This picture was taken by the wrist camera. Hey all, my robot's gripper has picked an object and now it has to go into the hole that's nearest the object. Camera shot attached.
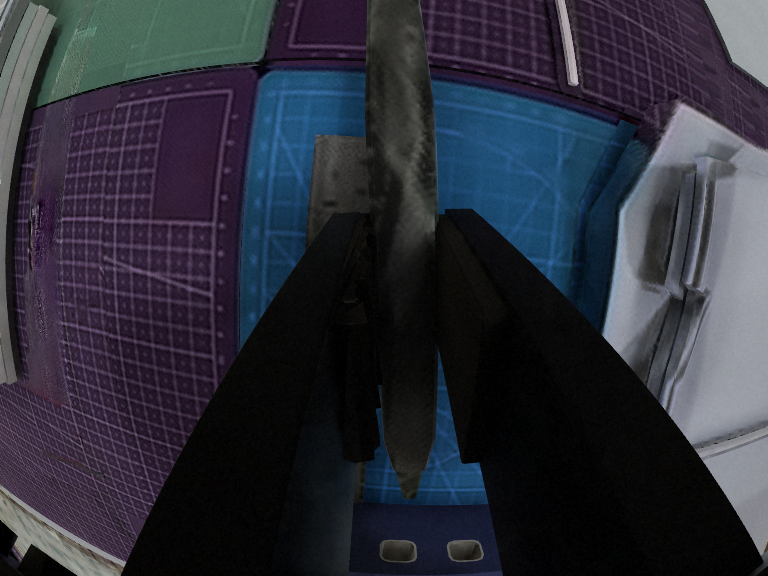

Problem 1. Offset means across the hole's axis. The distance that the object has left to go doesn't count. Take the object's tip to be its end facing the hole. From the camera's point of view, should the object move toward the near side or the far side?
Toward the far side.
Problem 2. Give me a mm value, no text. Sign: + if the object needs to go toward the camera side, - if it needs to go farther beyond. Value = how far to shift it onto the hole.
-2
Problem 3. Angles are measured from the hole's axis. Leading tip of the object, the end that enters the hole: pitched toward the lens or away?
Away
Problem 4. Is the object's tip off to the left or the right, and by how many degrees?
The right, 6°
